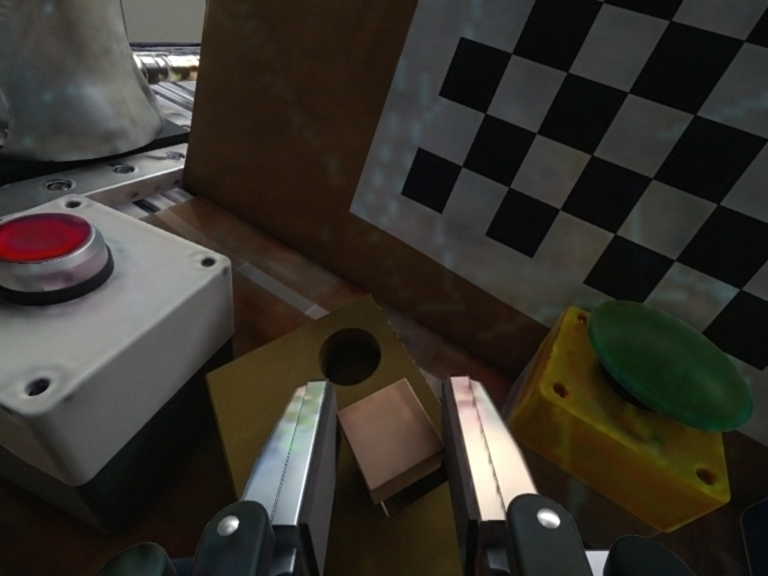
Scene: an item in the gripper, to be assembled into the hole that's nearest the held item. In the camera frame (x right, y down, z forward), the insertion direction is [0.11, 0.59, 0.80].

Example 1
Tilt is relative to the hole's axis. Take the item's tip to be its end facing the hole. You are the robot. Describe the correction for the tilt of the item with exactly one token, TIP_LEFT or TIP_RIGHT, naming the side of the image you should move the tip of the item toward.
TIP_RIGHT
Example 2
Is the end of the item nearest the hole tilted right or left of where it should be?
left
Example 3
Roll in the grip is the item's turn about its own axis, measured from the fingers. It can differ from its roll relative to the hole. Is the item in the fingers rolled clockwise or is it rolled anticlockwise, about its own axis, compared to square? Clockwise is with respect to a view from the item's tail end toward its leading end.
Anticlockwise
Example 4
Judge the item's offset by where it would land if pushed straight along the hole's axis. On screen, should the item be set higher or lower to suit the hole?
lower
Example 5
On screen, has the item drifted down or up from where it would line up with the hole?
Up
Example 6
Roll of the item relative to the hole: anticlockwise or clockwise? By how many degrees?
Clockwise, 1 degree
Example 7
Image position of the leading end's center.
(391, 451)
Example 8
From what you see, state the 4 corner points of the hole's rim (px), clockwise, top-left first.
(353, 443), (417, 406), (457, 474), (388, 518)
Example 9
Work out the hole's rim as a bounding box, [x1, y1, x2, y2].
[353, 406, 457, 518]
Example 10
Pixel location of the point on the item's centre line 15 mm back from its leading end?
(389, 435)
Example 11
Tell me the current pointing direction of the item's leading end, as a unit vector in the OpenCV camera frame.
[0.04, 0.59, 0.81]
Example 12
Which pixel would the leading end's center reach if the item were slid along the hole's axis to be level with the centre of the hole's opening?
(392, 455)
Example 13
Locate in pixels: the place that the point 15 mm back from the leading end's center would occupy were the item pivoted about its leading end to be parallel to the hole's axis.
(385, 435)
